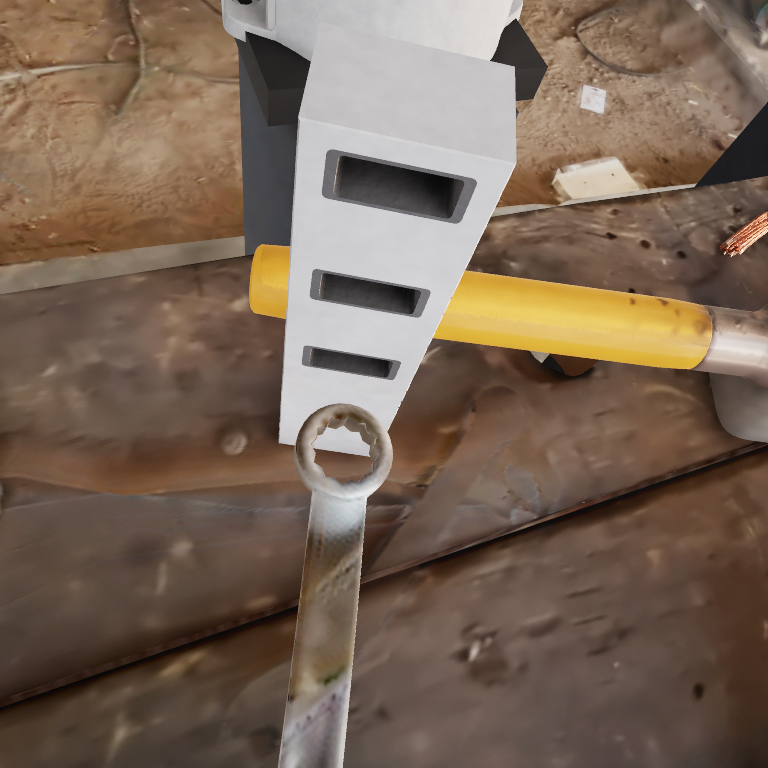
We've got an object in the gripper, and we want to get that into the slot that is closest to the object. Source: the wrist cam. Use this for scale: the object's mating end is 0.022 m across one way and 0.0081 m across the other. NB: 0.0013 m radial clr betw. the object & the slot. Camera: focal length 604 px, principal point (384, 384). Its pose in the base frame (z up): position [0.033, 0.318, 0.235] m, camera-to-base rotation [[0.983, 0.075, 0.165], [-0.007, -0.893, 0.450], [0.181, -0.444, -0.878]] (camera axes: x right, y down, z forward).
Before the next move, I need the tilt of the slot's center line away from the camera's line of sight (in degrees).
54
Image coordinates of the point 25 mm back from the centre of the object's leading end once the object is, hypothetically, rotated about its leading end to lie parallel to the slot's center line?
(333, 512)
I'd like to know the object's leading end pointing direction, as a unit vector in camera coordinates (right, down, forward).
[0.10, -0.92, 0.38]
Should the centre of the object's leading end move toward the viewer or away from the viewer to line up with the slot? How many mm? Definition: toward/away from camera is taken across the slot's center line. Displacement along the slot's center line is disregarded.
5.7 mm toward
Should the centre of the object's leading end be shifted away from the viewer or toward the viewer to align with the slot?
Toward
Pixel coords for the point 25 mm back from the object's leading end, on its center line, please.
(333, 514)
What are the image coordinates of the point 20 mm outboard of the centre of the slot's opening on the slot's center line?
(360, 363)
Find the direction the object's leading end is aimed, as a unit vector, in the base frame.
[0.09, 0.99, 0.09]
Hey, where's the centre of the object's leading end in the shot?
(347, 408)
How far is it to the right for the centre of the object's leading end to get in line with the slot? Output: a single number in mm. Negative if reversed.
1.7
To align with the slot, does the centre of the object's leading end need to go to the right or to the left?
Right
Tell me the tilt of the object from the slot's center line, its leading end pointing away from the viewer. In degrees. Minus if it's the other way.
-5
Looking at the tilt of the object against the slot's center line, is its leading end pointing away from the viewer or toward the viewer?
Toward
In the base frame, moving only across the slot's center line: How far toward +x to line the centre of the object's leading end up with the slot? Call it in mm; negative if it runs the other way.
1.3
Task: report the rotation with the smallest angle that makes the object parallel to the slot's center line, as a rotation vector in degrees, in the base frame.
[-5, 1, -1]
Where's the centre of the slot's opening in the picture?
(369, 294)
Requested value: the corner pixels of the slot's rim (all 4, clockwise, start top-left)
(321, 272), (422, 290), (412, 314), (318, 298)
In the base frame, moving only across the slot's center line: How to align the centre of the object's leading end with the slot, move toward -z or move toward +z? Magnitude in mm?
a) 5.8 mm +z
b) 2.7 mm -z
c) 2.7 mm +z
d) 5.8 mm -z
a
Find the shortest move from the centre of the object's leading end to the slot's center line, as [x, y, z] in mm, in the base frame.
[1.3, -0.1, 5.8]
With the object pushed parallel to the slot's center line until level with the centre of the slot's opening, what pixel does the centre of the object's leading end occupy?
(360, 306)
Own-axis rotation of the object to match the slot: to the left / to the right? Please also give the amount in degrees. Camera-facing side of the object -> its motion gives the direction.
3° left
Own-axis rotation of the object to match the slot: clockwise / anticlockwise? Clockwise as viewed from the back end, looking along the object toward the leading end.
Anticlockwise
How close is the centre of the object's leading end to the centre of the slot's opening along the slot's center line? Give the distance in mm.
29.2 mm
